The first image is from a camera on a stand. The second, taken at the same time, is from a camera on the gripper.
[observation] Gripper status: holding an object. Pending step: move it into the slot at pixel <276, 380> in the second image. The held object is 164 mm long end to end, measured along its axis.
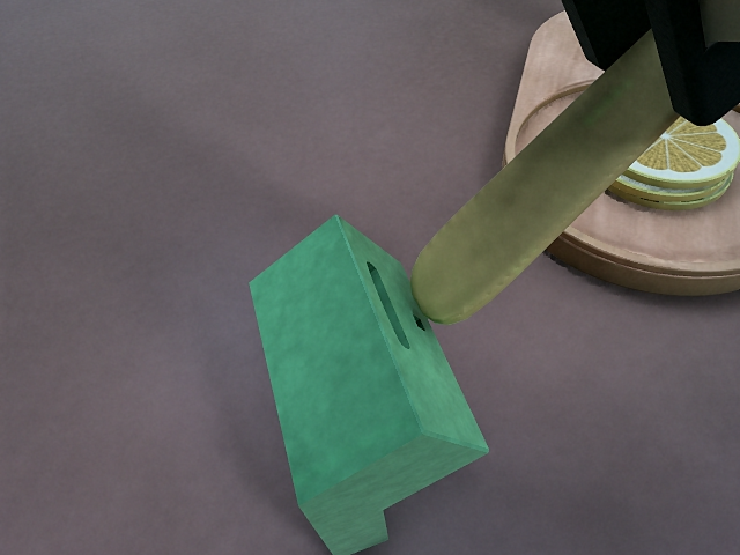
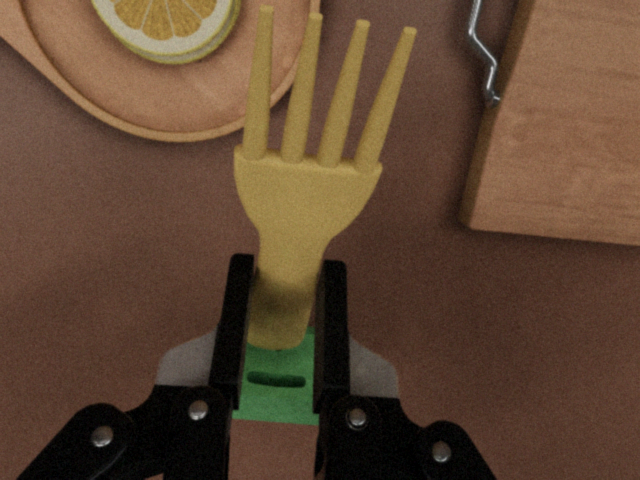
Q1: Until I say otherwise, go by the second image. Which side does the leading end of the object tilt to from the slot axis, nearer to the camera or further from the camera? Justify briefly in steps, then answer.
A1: If it were straight, the object would be seen about 26° from end-on
It's seen about 15° from end-on
Its back end leans 26 - 15 = 11° nearer to the camera, so its leading end points further from the camera
Final answer: further
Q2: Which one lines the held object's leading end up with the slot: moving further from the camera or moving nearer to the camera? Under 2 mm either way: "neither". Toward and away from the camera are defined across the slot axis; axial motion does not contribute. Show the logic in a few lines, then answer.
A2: The second image: leading end at (272, 346), slot at (276, 380)
The first image: leading end at (418, 306), slot at (386, 302)
Let g be the gap along the axis, d the offset away from the second image's camera, and s the offset to the right in the second image
s ≈ -6.8 mm
In the second image it looks 12.5 mm out along the axis: 0.38 g + 0.92 d + 0.04 s = 12.5
In the first image it looks 6.2 mm out along the axis: 0.95 g + 0.2 d - 0.23 s = 6.2
Solving: g = 2.1 mm, d = 13.0 mm
Final answer: nearer
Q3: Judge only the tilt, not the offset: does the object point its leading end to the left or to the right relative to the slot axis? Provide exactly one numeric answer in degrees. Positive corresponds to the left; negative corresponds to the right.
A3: -1
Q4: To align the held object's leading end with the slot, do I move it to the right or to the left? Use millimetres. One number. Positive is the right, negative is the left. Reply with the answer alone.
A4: +6.8
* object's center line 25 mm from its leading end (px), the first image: (489, 237)
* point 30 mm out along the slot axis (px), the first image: (496, 226)
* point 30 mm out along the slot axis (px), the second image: (288, 350)
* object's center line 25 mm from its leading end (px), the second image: (275, 330)
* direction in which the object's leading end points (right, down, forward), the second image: [-0.15, 0.46, 0.88]
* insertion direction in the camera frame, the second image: [-0.22, 0.61, 0.76]
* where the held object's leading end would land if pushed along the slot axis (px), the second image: (271, 348)
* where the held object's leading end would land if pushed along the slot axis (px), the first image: (411, 310)
